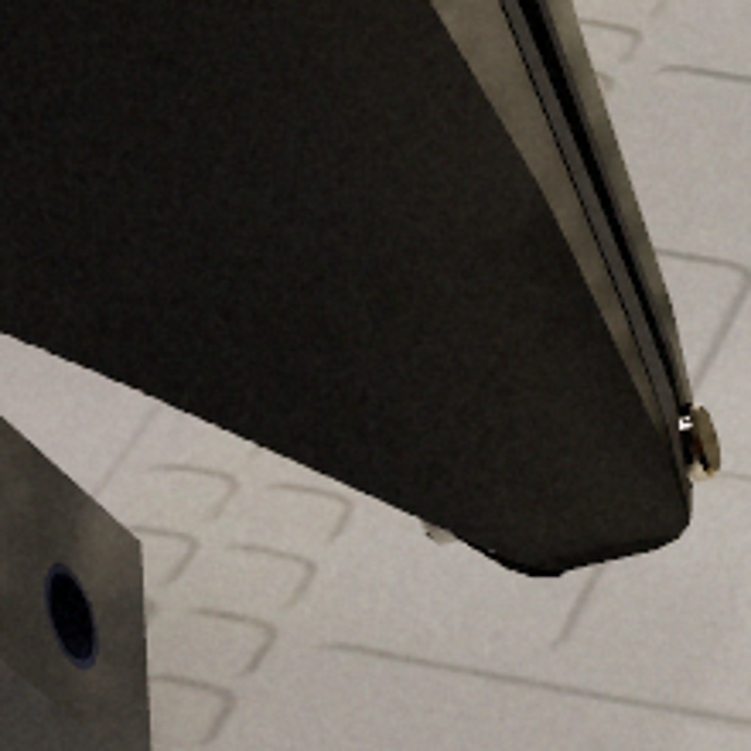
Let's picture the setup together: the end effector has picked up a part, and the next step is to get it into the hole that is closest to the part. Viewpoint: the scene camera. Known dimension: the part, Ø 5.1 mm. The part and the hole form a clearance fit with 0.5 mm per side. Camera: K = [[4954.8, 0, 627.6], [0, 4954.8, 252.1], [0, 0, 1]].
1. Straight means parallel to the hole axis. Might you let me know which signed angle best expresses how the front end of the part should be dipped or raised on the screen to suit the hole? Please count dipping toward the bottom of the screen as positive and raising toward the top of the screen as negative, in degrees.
+3°
